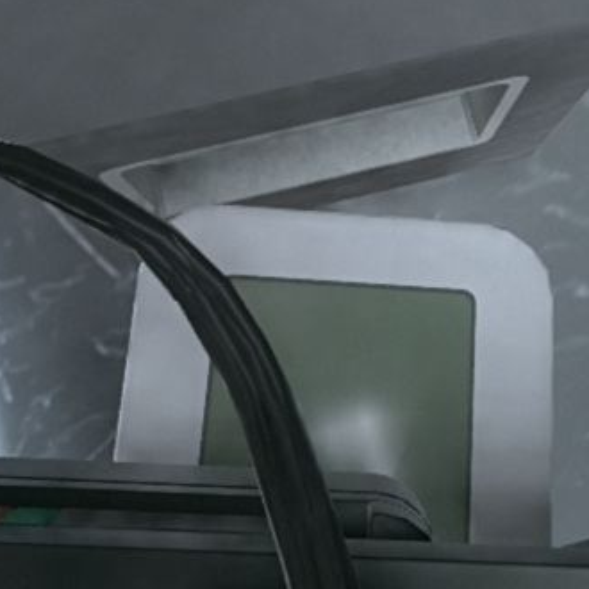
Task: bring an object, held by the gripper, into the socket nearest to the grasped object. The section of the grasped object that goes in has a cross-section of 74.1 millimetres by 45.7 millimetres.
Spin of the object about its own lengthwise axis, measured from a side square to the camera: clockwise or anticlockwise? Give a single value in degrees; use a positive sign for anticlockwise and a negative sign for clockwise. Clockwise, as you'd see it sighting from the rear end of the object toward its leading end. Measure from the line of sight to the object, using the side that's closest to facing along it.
-0.6
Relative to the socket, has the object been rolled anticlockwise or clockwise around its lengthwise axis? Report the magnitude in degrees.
0.7 degrees clockwise
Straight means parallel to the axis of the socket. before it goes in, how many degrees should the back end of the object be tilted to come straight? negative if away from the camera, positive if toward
-4.0°
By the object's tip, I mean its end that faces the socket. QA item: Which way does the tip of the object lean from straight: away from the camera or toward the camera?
The tip leans 4.0° away from the camera.
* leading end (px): (350, 235)
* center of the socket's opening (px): (321, 155)
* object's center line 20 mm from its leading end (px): (343, 334)
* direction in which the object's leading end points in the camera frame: [0.05, -0.96, 0.29]
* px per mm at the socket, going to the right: 4.8
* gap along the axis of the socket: 18.0 mm
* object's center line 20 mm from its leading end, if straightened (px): (374, 332)
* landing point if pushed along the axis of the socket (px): (330, 153)
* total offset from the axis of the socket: 1.9 mm
